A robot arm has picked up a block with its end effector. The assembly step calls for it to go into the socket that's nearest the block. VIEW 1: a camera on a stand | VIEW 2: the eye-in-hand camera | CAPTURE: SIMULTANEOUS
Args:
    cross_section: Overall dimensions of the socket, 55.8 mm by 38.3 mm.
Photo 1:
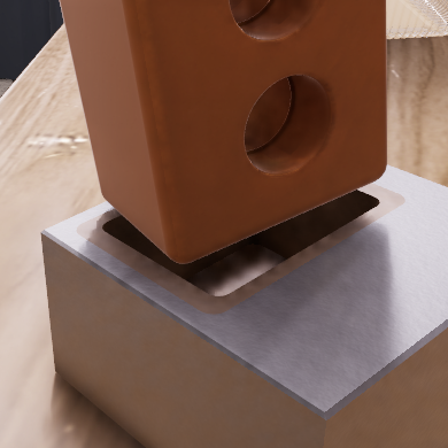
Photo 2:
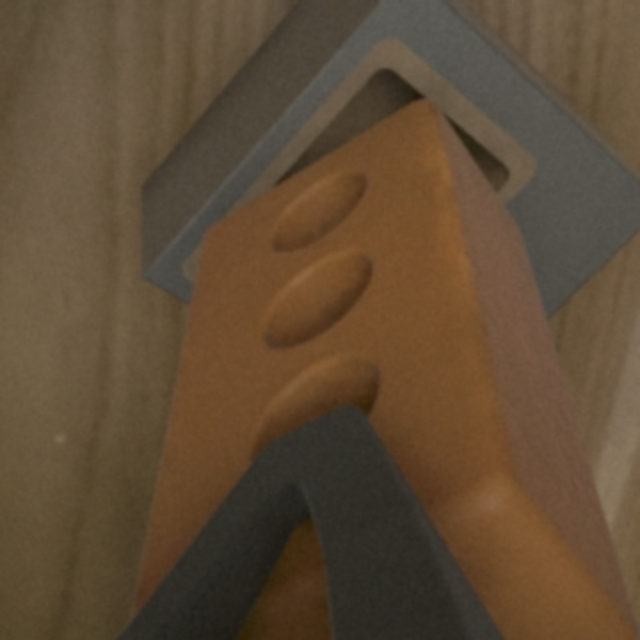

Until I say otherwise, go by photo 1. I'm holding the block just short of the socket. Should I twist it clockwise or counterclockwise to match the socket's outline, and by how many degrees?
Counterclockwise, 14.3 degrees.

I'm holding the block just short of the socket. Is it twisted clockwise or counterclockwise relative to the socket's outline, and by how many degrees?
Clockwise, 14.3 degrees.

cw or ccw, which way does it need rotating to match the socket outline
ccw

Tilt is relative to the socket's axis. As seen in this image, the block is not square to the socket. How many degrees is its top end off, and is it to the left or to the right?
7.8 degrees, to the left

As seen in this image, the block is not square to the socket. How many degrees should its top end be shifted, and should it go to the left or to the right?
7.8 degrees, to the right
